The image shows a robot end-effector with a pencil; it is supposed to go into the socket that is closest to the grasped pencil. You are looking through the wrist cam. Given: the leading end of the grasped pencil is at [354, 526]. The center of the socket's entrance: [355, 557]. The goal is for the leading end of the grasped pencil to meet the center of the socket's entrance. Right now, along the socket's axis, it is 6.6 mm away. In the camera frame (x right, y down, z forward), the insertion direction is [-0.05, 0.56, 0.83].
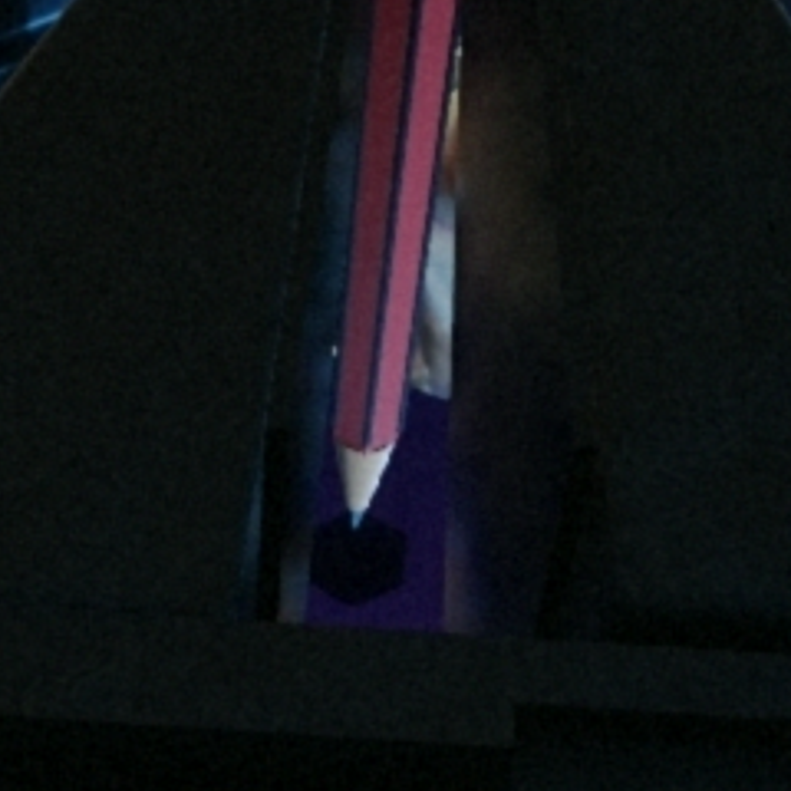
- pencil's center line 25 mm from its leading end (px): [369, 394]
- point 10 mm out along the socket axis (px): [361, 499]
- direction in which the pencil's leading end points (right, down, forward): [-0.06, 0.45, 0.89]
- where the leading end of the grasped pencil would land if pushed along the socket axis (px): [350, 563]
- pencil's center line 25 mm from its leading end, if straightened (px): [368, 366]
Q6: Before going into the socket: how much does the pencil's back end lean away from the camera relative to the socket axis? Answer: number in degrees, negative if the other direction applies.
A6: -7
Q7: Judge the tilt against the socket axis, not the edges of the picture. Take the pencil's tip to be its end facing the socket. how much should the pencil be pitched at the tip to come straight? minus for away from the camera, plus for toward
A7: +7°
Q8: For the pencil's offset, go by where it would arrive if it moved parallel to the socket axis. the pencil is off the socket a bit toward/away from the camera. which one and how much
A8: toward, 0.8 mm
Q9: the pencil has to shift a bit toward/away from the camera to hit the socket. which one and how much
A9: away, 0.8 mm
